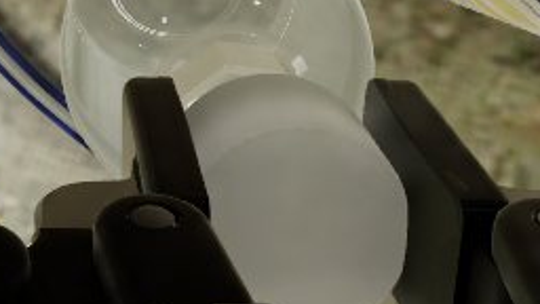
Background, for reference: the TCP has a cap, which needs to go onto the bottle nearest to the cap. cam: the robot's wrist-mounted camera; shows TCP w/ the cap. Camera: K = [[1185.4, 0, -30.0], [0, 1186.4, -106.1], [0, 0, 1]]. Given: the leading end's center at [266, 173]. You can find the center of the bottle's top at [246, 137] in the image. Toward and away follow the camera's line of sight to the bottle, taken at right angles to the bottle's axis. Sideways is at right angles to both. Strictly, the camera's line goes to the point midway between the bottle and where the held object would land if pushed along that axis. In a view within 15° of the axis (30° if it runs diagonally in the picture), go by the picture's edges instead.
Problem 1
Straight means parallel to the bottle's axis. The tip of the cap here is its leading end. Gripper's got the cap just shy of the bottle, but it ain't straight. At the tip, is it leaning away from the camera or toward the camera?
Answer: Toward

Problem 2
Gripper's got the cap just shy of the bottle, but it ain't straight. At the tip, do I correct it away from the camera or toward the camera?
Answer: Away

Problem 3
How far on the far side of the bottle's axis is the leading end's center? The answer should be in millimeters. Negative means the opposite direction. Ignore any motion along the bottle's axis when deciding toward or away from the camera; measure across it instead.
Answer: -1.8

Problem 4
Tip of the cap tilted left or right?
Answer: Left

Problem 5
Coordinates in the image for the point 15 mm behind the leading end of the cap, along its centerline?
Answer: [291, 223]

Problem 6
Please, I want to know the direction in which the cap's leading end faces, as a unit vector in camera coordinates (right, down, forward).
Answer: [0.04, -0.18, 0.98]

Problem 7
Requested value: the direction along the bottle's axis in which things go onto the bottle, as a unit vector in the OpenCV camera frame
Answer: [0.11, -0.10, 0.99]

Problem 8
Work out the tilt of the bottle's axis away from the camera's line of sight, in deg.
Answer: 18.6°

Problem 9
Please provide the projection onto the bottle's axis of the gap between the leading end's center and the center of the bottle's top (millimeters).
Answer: 22.3 mm

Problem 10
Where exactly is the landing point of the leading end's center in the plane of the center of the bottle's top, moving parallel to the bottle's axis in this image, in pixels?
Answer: [246, 125]

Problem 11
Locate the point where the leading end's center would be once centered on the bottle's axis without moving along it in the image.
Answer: [266, 187]
